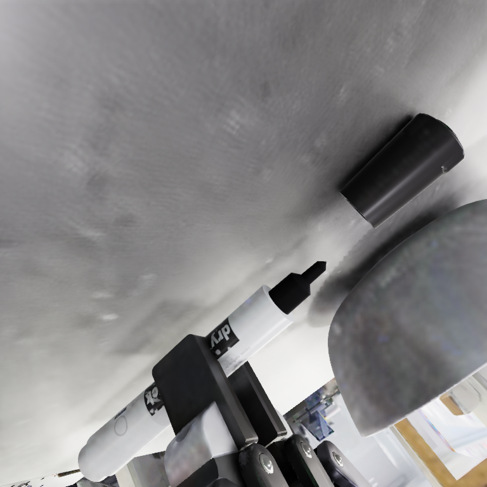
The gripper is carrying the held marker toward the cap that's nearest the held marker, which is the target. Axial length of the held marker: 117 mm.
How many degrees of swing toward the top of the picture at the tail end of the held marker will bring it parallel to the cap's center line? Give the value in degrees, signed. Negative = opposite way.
0

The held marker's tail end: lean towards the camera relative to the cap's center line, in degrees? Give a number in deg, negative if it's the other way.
4

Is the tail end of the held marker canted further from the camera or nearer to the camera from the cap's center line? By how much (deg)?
nearer, 4°

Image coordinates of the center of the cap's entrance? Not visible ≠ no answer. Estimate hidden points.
(357, 210)

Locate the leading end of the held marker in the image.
(326, 261)

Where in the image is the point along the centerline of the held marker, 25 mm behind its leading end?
(269, 310)

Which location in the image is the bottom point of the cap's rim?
(369, 222)

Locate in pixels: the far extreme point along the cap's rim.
(357, 210)

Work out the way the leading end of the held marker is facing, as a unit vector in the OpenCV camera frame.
[0.72, -0.67, -0.19]

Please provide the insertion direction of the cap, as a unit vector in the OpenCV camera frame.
[0.70, -0.67, -0.25]

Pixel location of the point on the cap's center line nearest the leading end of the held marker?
(314, 248)

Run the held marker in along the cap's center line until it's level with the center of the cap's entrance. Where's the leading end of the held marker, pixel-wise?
(369, 223)

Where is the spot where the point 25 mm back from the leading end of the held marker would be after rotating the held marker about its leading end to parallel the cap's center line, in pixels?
(271, 309)
